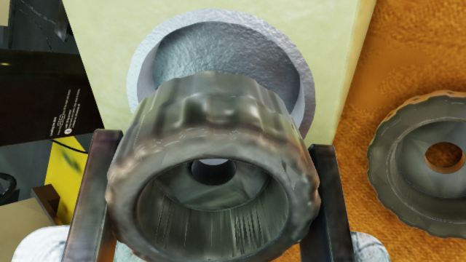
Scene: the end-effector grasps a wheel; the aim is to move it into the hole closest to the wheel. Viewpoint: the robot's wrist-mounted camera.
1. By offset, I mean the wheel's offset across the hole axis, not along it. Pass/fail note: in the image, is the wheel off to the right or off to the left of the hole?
Off to the right
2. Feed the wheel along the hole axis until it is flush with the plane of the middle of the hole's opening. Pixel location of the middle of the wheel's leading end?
(219, 126)
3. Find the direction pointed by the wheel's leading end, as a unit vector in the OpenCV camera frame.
[-0.06, -0.56, 0.83]
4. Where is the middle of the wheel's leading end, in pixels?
(213, 149)
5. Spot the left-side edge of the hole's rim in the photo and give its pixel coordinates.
(136, 86)
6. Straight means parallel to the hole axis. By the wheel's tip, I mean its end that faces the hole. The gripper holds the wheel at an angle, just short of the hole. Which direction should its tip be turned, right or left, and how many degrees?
Right, 8.8 degrees
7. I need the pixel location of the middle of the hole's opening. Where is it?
(219, 107)
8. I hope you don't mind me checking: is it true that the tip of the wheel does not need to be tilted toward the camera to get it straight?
No
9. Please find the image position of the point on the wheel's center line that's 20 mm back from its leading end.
(214, 189)
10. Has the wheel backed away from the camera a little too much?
Yes
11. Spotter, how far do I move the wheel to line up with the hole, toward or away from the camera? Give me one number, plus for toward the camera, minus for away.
+8.2 mm
